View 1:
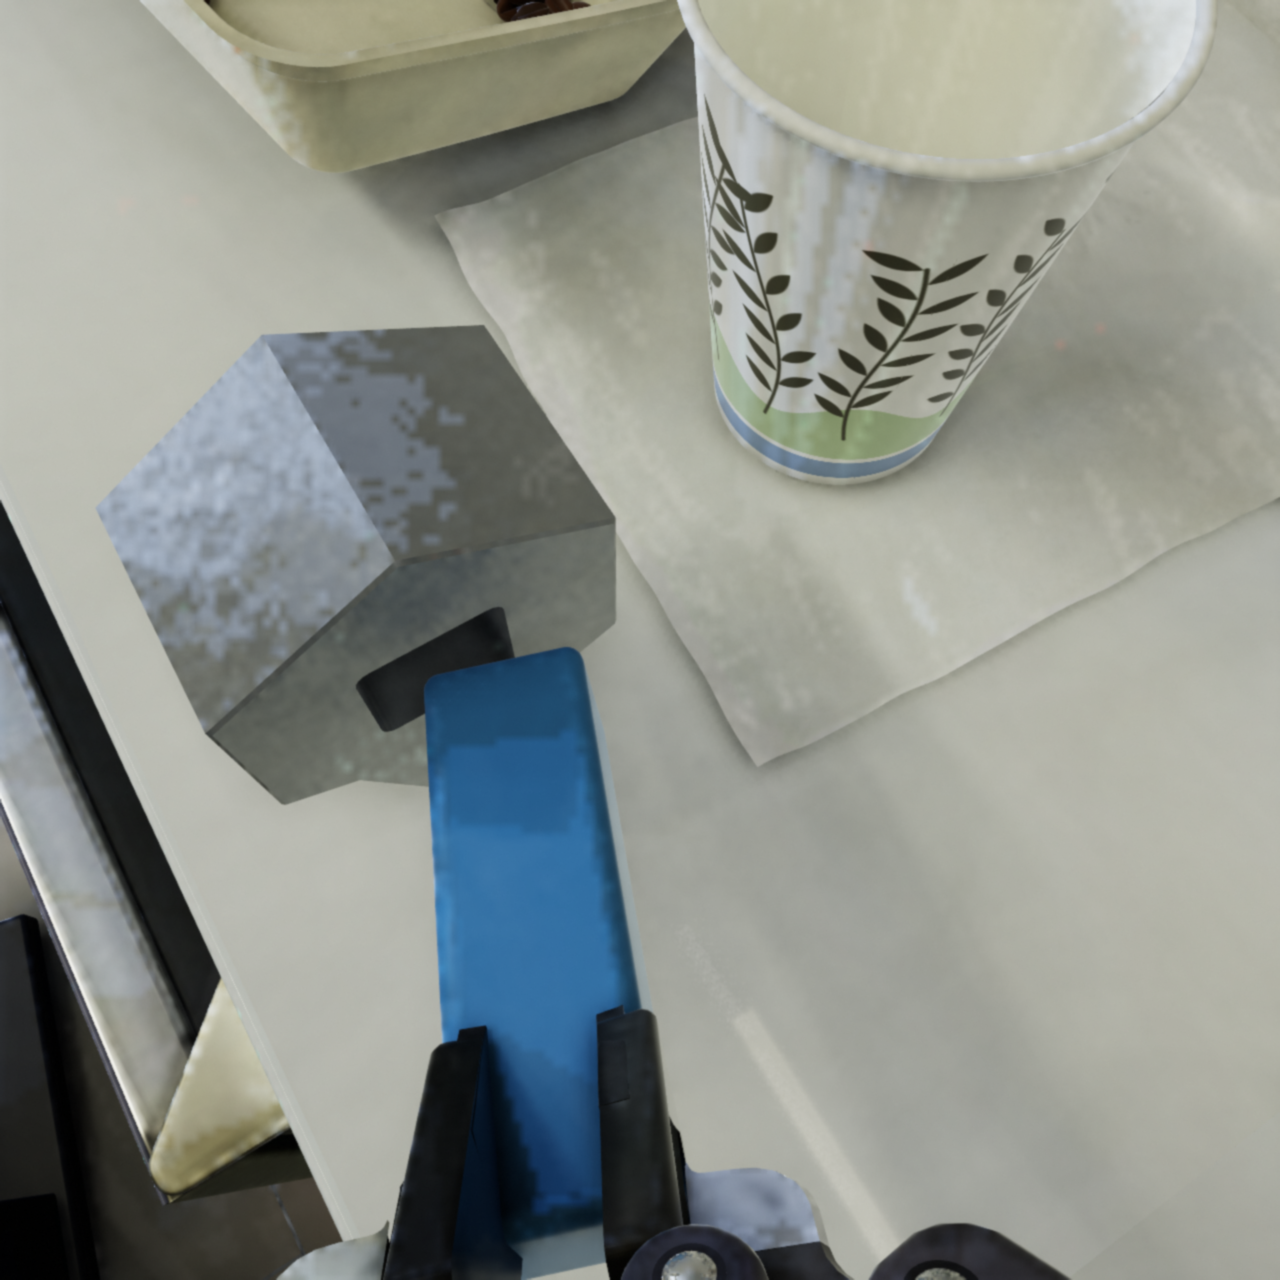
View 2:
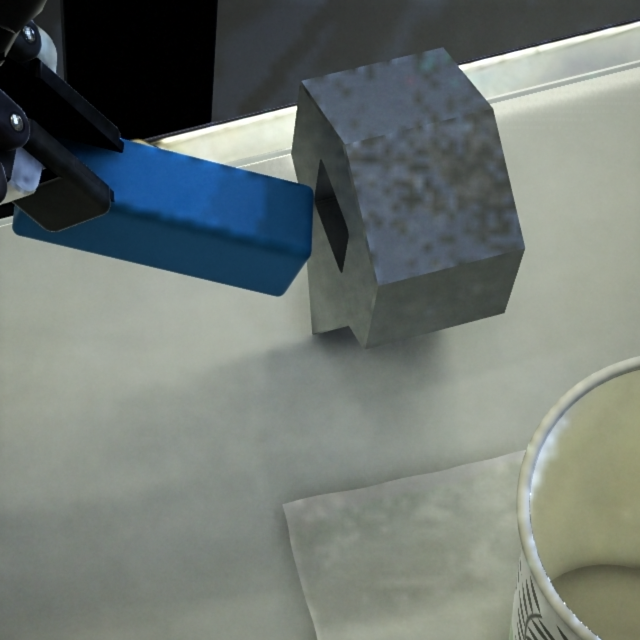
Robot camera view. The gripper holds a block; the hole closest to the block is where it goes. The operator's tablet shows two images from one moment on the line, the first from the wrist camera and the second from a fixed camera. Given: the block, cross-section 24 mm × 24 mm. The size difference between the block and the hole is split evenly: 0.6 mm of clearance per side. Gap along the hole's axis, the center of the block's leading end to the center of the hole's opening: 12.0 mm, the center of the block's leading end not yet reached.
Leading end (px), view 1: [516, 700]
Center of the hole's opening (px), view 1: [440, 672]
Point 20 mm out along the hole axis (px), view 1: [500, 775]
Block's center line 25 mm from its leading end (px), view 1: [533, 841]
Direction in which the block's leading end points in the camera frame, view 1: [-0.16, -0.76, 0.63]
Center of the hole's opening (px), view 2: [331, 216]
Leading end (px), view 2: [299, 243]
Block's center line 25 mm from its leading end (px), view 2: [213, 222]
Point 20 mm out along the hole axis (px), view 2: [262, 233]
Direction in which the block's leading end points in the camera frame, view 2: [0.93, 0.22, 0.29]
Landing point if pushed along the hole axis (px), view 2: [341, 232]
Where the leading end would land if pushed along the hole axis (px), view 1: [480, 639]
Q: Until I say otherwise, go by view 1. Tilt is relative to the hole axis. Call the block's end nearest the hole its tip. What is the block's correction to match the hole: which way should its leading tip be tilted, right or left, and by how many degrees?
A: Left, 20 degrees
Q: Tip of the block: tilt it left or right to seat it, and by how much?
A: Left by 20°
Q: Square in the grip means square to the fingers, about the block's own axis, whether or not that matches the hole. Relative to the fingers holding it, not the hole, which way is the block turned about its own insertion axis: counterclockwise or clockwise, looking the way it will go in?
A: Counterclockwise
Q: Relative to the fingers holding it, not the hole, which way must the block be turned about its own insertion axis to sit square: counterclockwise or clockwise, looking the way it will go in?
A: Clockwise
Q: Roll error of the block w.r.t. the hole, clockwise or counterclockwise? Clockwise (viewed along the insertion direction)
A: Counterclockwise
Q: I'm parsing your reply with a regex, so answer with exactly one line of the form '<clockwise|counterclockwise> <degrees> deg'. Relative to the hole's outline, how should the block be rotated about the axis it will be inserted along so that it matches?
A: clockwise 3 deg
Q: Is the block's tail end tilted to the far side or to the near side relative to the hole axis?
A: Near side
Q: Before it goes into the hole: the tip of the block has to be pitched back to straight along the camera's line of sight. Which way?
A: Toward the lens
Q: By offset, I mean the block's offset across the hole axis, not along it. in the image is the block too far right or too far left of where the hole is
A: too far right
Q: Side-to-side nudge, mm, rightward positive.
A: -7.9 mm
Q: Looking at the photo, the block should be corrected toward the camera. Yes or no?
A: No
